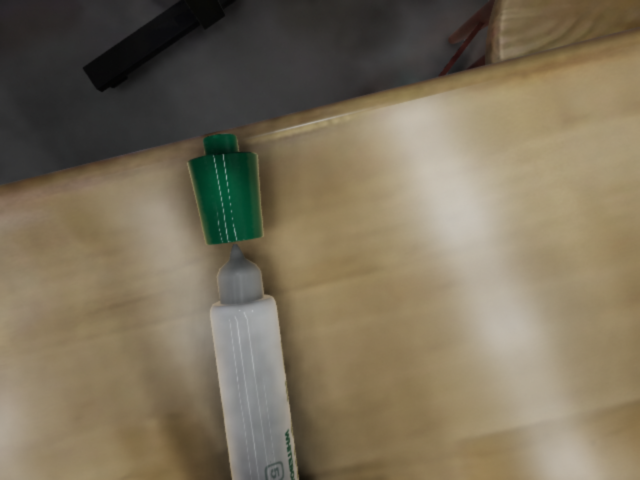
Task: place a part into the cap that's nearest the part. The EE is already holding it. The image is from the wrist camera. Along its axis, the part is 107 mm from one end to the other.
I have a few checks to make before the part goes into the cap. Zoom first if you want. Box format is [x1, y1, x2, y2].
[130, 210, 360, 440]
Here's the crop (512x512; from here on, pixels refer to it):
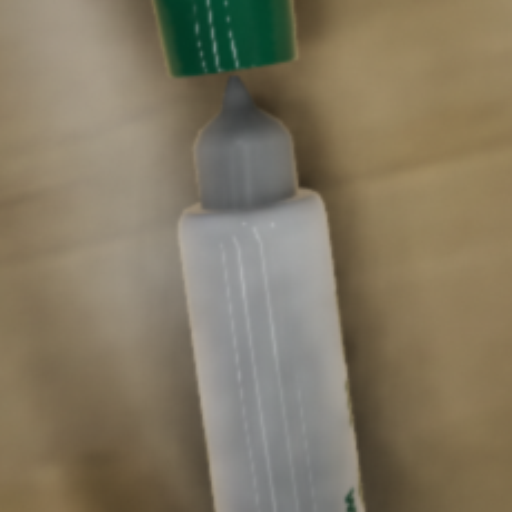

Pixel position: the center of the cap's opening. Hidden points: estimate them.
(234, 68)

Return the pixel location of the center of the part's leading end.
(233, 75)

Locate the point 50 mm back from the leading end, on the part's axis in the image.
(287, 484)

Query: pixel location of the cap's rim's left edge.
(174, 77)

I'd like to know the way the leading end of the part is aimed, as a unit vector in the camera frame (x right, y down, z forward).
[-0.12, -0.99, -0.04]

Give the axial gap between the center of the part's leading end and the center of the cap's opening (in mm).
0.9 mm

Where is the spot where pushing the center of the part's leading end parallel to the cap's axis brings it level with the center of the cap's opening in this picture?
(232, 68)

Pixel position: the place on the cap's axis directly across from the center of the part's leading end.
(235, 76)

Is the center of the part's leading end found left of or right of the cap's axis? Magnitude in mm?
left, 0.2 mm

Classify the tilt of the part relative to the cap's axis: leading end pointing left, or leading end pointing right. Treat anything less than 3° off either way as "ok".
ok

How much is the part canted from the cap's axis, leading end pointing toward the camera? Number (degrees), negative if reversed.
-1
